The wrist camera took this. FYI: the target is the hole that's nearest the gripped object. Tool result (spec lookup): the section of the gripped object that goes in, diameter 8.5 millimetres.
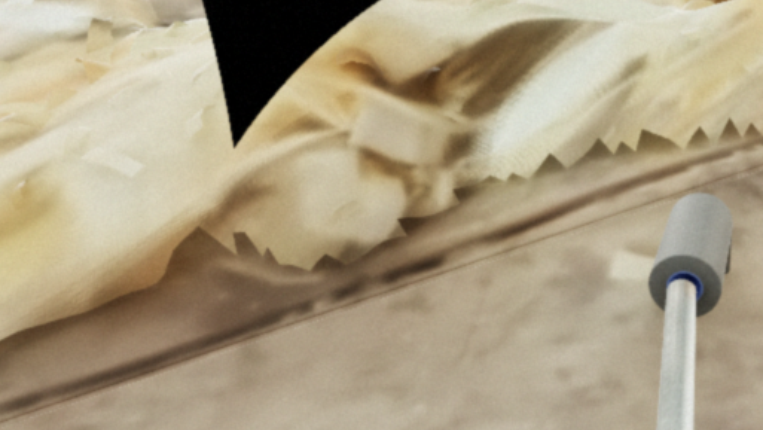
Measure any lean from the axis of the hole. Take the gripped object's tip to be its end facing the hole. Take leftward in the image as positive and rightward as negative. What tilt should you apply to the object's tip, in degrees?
-7°

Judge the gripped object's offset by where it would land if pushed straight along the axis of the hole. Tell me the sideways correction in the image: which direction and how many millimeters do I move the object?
Right, 1 mm

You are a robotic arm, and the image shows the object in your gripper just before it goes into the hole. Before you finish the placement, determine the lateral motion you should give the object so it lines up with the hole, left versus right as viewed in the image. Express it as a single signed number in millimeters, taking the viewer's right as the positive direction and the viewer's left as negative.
+1 mm

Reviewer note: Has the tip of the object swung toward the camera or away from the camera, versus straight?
The tip has swung 2° toward the camera.

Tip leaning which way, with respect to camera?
Toward the camera.
